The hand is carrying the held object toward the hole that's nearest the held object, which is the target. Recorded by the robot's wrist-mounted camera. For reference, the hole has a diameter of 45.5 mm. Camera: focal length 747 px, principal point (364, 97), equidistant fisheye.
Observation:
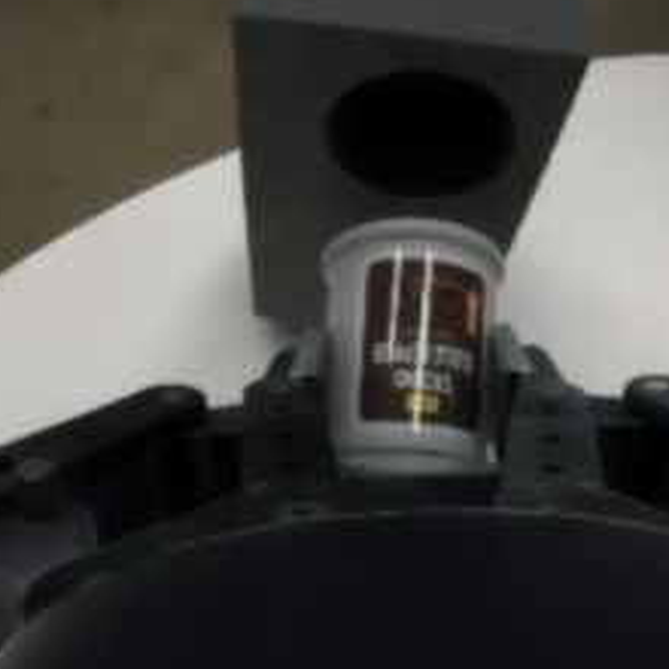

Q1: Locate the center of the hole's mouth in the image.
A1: (419, 140)
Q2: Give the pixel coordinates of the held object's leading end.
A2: (414, 263)
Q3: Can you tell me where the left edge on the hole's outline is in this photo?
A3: (323, 136)
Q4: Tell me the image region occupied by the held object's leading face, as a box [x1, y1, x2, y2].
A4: [324, 216, 505, 301]
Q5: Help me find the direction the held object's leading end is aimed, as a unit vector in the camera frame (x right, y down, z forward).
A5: [0.08, -0.76, 0.64]
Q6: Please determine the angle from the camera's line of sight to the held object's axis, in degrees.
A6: 62.3 degrees
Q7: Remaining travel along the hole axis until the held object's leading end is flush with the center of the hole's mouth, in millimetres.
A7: 18.8 mm
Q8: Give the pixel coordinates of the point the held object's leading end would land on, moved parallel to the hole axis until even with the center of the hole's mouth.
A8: (417, 201)
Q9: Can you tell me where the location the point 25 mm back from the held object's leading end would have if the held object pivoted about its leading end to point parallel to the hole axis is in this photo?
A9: (409, 356)
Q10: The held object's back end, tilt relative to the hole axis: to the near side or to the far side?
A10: Far side
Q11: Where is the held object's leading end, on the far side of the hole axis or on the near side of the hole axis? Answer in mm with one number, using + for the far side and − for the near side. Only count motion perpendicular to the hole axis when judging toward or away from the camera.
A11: 24.6
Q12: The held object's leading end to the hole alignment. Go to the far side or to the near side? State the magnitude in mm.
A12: Near side, 24.6 mm
